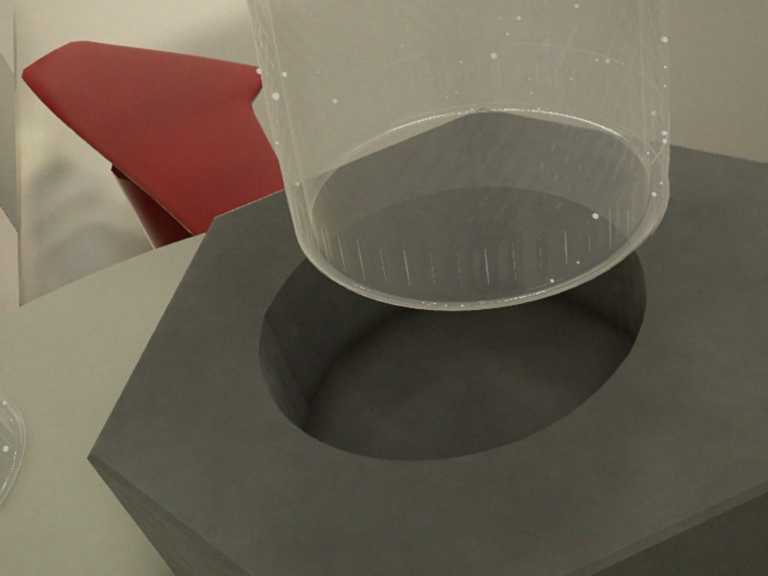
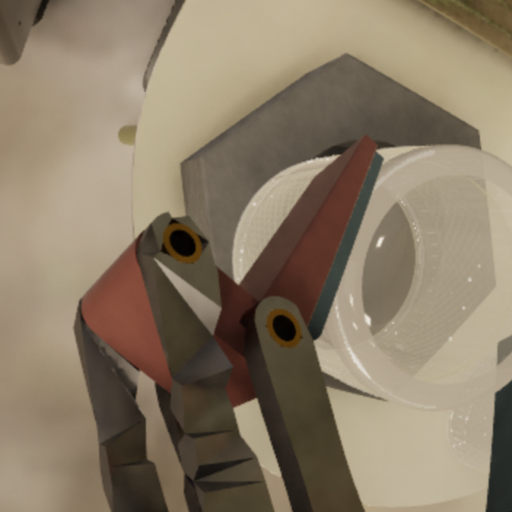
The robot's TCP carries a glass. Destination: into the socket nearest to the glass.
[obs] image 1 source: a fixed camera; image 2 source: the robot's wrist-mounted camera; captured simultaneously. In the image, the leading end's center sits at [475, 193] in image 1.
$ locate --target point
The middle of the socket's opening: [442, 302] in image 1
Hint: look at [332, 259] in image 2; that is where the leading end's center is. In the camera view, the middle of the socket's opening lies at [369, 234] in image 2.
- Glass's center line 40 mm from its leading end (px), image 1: [456, 19]
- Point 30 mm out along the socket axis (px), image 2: [406, 237]
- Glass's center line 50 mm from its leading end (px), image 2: [387, 269]
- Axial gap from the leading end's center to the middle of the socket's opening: 10.6 mm
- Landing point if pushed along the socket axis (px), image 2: [321, 257]
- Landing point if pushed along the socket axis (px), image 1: [484, 231]
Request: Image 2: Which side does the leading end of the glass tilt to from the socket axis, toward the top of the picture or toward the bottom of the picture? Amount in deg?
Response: Down, 1°
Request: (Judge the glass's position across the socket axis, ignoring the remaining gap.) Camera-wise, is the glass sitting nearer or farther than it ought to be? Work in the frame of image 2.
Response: nearer
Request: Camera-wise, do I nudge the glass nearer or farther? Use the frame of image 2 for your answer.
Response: farther
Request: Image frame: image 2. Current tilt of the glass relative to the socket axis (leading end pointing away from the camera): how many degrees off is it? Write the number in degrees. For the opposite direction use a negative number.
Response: 6
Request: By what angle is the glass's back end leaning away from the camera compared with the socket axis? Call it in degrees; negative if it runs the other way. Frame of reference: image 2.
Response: -6
